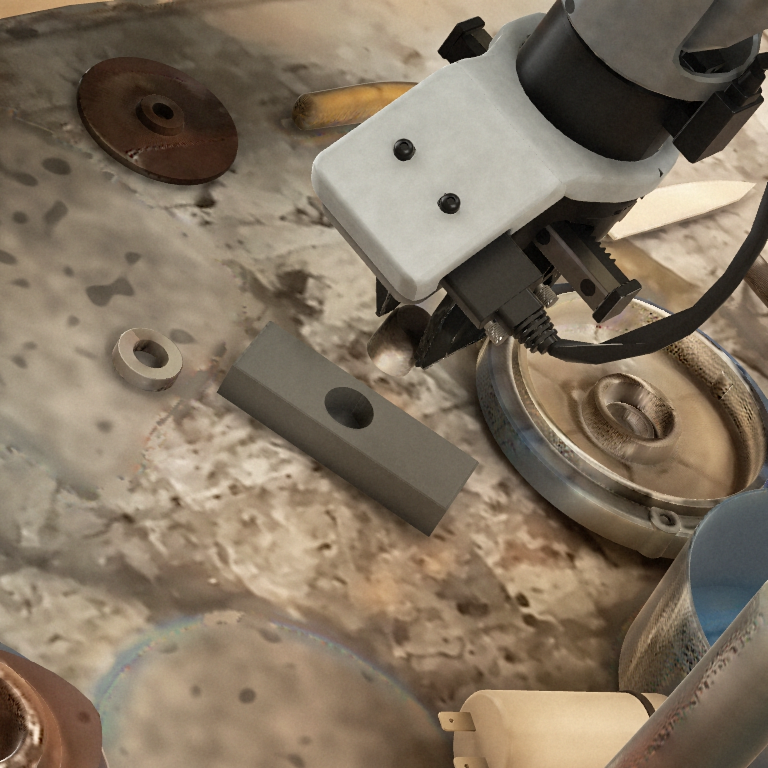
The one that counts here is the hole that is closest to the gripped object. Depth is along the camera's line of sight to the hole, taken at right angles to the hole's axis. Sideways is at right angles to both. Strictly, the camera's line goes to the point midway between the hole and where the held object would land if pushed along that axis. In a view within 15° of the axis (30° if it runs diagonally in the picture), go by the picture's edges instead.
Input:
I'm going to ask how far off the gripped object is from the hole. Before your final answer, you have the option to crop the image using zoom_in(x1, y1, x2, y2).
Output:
zoom_in(270, 260, 500, 490)
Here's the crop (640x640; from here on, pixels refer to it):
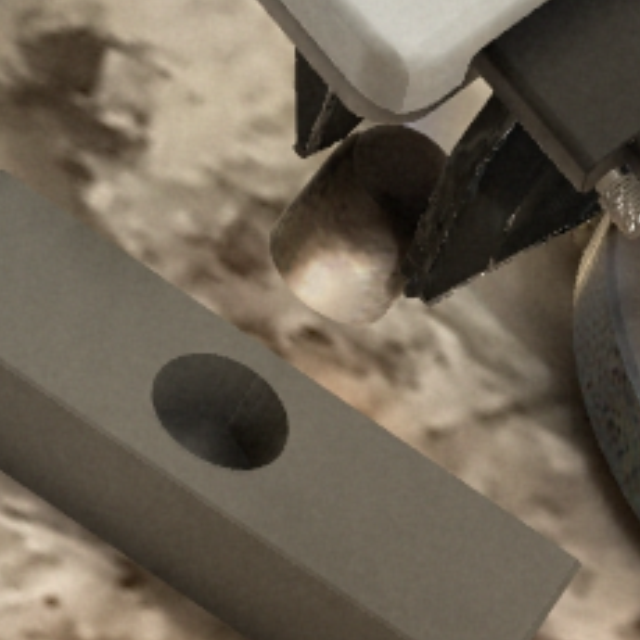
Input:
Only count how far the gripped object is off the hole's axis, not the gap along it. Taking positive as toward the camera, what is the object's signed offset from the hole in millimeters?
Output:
+9.3 mm
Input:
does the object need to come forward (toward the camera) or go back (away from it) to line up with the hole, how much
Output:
back, 9.3 mm
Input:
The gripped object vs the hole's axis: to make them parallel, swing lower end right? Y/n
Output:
yes
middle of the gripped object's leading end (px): [333, 265]
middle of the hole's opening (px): [221, 410]
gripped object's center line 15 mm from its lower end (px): [401, 184]
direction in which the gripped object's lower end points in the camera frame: [-0.50, 0.60, 0.62]
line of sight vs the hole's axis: 50°
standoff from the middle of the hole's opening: 34.9 mm
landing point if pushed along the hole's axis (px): [209, 464]
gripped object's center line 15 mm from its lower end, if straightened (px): [388, 177]
